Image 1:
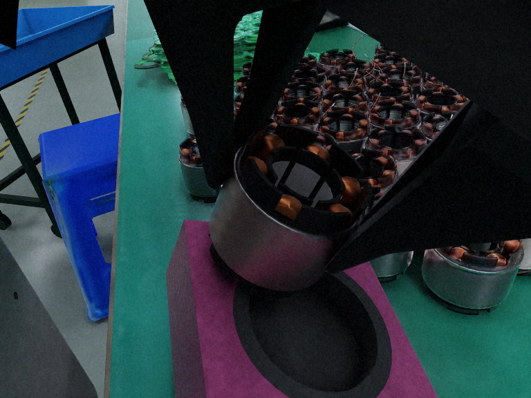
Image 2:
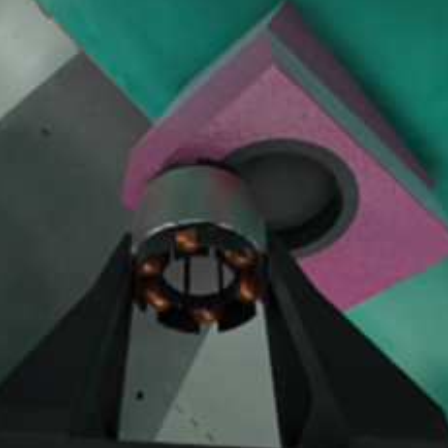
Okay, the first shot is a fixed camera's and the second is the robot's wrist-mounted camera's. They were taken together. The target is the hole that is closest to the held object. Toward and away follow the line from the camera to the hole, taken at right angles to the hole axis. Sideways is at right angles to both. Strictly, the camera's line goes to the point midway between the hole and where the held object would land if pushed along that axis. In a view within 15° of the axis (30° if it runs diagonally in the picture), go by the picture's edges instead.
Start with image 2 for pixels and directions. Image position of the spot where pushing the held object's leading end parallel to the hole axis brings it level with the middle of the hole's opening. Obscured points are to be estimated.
(198, 191)
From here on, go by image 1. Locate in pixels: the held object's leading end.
(262, 249)
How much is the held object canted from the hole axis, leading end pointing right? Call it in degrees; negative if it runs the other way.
-1
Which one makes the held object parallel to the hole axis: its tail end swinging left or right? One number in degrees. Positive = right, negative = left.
-1
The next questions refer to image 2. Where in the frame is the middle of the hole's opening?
(276, 205)
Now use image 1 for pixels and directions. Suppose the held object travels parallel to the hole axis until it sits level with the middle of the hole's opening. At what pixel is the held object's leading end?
(256, 260)
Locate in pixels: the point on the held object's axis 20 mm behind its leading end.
(284, 212)
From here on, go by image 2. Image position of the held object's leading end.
(198, 203)
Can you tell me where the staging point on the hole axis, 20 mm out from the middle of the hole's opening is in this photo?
(282, 242)
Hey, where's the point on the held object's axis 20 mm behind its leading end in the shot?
(198, 241)
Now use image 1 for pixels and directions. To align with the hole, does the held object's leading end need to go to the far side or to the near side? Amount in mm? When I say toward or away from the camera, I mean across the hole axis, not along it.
6.8 mm to the near side
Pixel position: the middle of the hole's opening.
(315, 319)
